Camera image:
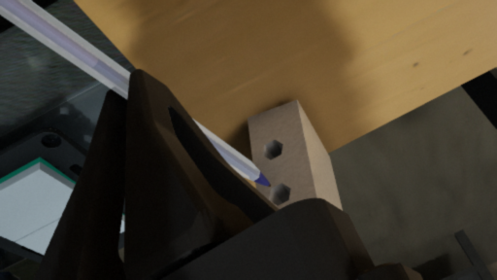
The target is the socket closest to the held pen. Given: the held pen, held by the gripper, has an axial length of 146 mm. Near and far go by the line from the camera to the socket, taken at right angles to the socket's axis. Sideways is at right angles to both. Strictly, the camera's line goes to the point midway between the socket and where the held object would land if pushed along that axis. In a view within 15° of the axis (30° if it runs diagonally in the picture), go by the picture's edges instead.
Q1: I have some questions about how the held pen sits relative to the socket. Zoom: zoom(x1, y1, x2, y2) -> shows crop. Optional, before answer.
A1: zoom(220, 140, 320, 240)
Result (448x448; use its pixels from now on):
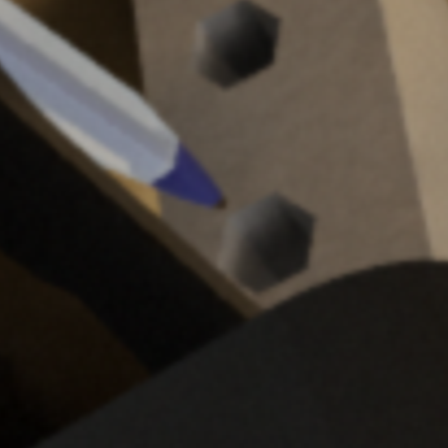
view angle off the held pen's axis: 37 deg
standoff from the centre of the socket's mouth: 15.2 mm
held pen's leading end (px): (223, 204)
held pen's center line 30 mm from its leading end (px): (49, 83)
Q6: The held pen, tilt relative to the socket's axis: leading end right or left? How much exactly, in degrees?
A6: right, 10 deg
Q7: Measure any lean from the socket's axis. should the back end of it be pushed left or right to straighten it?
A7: right
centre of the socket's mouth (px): (265, 242)
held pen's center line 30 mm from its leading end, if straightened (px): (93, 45)
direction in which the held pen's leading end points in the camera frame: [0.53, 0.41, 0.74]
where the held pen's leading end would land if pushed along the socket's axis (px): (279, 273)
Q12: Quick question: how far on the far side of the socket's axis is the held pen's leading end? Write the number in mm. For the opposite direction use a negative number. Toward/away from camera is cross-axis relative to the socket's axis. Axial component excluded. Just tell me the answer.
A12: -4.0
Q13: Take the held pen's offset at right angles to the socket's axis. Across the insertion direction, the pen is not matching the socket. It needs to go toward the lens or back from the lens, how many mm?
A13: Back from the lens, 4.0 mm.
